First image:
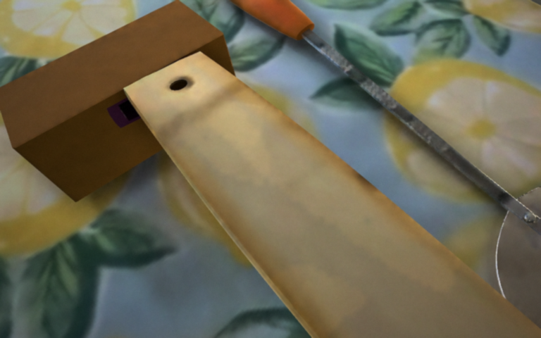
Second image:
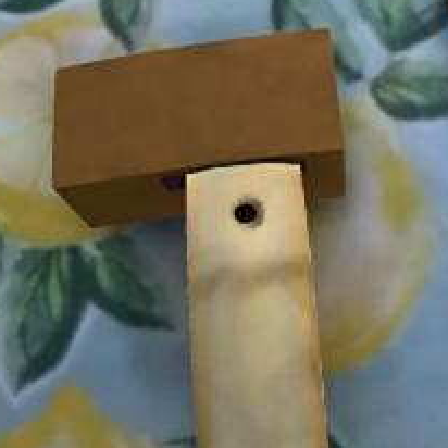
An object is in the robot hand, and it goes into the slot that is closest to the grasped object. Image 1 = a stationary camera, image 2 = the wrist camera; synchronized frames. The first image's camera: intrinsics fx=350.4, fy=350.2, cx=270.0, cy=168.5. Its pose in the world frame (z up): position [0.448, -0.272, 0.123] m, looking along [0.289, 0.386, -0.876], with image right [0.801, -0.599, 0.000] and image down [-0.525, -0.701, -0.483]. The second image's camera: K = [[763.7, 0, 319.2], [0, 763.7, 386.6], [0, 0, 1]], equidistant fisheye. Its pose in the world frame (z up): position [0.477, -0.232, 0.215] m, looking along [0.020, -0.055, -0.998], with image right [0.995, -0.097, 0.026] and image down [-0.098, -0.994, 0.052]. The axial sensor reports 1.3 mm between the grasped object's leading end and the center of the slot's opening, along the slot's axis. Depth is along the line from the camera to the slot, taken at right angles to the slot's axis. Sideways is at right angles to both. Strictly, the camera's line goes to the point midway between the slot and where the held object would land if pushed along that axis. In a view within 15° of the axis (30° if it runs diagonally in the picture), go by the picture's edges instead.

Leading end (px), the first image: (163, 76)
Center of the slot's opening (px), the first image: (162, 92)
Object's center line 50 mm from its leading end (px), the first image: (251, 162)
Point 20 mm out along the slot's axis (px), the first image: (190, 125)
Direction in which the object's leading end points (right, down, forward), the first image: [-0.58, -0.54, 0.61]
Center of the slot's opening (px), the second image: (234, 175)
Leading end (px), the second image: (240, 169)
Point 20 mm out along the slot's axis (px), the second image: (239, 254)
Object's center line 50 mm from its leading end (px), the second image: (257, 380)
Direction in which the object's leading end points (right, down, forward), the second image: [-0.10, -0.97, 0.22]
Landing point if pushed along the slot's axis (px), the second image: (240, 164)
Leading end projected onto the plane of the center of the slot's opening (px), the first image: (161, 75)
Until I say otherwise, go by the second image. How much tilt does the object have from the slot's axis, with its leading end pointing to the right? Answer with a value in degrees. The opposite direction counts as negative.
0
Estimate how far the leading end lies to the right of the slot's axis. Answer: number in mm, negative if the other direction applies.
2
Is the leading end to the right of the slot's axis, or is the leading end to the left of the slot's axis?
Right
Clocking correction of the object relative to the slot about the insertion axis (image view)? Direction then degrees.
CCW 3 deg
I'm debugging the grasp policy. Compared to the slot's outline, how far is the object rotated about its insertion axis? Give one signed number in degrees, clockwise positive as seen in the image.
3°
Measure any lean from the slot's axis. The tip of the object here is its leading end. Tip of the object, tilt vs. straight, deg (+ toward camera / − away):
-4°
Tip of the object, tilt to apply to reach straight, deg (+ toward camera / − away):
4°
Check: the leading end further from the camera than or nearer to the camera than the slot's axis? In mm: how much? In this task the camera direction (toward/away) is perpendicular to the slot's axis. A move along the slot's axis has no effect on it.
Nearer, 6 mm
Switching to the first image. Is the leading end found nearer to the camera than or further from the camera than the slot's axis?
Nearer
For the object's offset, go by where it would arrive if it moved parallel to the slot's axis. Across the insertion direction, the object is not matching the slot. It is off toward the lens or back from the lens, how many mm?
Toward the lens, 5 mm.
